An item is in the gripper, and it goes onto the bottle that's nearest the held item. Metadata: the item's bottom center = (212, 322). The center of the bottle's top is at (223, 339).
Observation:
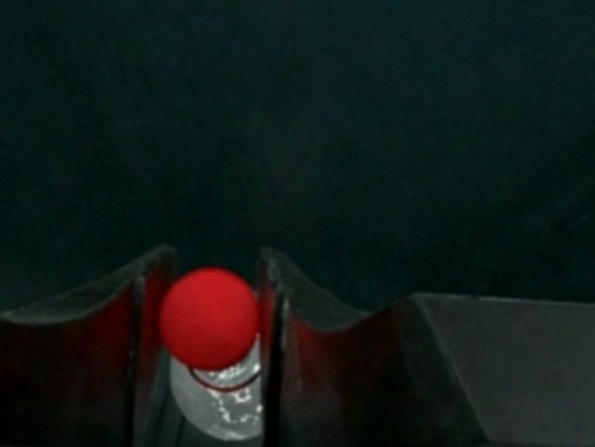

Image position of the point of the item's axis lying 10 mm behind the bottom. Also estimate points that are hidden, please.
(209, 319)
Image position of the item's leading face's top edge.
(213, 276)
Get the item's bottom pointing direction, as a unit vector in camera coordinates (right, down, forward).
[0.01, 0.31, 0.95]
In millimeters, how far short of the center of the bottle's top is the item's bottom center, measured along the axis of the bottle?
Unclear when looking along the axis: probably 0 to 13 mm. A look from the side would settle it.
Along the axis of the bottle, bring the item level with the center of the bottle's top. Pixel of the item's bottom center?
(213, 325)
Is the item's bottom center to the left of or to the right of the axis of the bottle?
left
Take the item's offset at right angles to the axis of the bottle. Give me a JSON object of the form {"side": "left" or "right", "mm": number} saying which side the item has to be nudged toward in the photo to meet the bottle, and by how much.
{"side": "right", "mm": 4}
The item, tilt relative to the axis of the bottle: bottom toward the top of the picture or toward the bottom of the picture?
up
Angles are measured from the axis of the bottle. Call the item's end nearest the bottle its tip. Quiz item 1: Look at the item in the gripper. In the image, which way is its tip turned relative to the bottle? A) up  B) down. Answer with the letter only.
A
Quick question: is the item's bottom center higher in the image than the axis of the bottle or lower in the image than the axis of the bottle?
higher
